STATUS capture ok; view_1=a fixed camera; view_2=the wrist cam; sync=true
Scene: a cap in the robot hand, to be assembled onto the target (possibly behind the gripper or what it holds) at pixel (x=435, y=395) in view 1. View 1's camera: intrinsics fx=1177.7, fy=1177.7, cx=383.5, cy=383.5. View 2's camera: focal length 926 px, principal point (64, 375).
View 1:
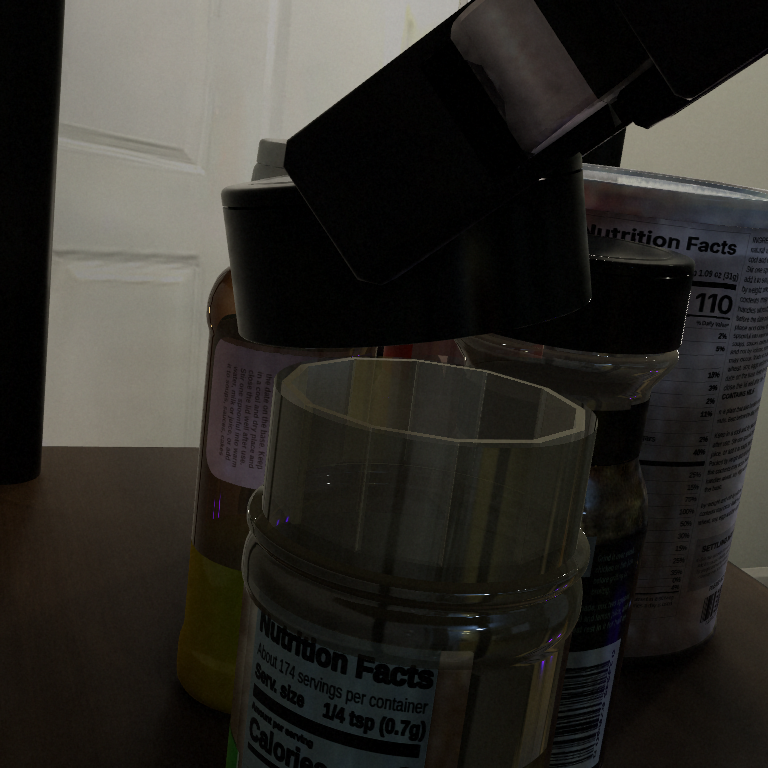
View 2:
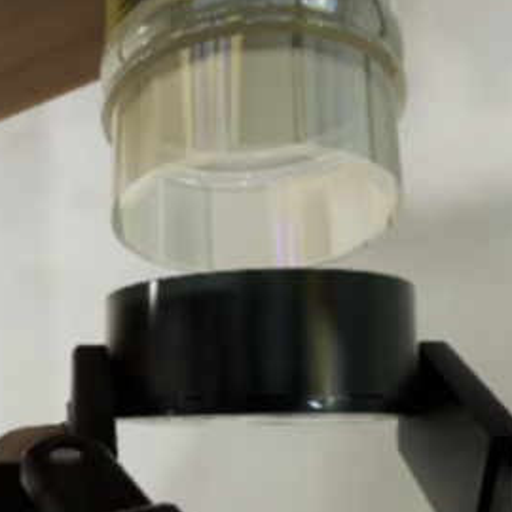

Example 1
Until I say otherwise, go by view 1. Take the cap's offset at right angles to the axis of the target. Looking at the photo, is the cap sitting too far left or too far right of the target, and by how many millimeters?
Too far left, 5.0 mm
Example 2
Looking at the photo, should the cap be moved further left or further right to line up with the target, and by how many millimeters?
Further right, 5.0 mm
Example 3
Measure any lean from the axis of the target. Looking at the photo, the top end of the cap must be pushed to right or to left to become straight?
right
